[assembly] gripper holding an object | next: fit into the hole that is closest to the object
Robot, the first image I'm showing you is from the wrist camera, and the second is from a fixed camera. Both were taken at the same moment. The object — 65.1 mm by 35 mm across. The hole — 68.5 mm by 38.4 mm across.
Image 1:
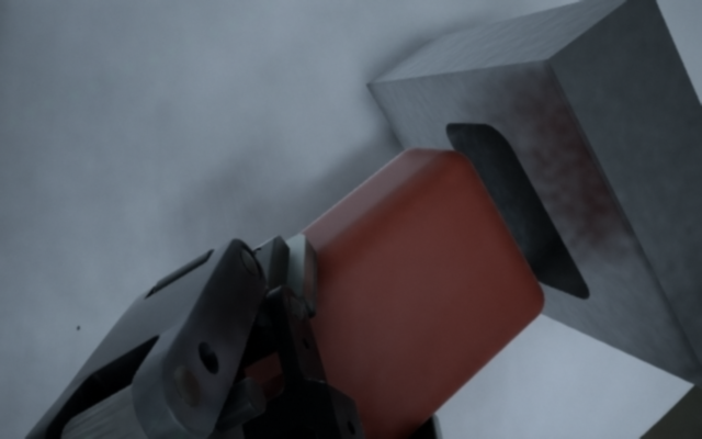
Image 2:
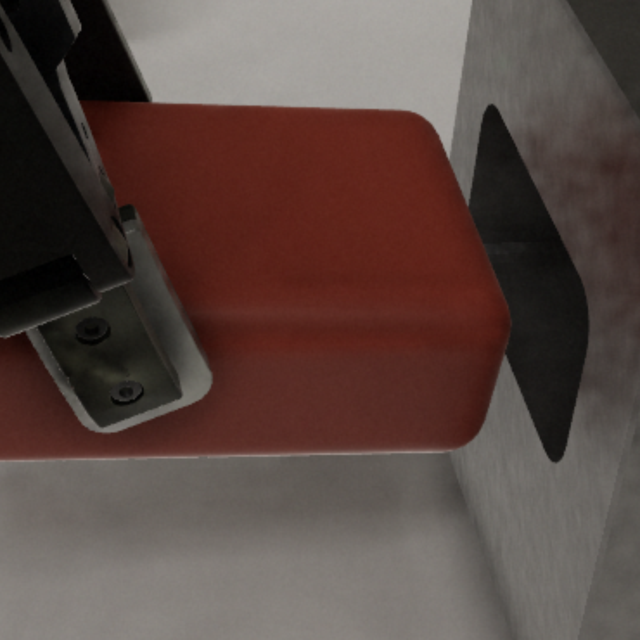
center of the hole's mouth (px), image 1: (515,210)
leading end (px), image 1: (485,220)
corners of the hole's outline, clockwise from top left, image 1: (438,122), (498,123), (597,305), (528,278)
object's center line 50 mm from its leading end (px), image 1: (370,319)
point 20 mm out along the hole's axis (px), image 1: (469,247)
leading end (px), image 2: (461,273)
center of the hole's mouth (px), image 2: (520,274)
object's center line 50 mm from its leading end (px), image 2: (190,272)
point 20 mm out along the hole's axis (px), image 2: (413,279)
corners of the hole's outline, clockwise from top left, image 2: (486,86), (595,309), (558,484), (462,247)
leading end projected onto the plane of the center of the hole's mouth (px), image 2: (514,270)
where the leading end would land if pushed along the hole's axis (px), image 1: (508,202)
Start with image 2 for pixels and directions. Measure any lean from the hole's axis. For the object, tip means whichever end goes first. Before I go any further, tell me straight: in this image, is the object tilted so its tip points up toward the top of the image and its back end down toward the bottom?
No
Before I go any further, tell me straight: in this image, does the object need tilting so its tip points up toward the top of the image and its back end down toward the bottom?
Yes
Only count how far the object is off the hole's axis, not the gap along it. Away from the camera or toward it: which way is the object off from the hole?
away
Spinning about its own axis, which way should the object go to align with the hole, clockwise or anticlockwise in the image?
It should go anticlockwise.
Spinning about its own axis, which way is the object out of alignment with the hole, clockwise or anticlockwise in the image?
It's out clockwise.
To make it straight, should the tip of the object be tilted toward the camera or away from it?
The tip should be tilted 3° toward the camera.
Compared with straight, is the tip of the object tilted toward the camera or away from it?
The tip is tilted 3° away from the camera.
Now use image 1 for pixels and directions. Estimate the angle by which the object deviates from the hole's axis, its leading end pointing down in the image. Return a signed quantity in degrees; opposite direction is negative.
-2
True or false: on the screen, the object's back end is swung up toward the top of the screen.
False
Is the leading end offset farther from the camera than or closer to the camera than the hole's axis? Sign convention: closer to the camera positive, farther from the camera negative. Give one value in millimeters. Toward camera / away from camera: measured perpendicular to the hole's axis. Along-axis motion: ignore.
-0.1
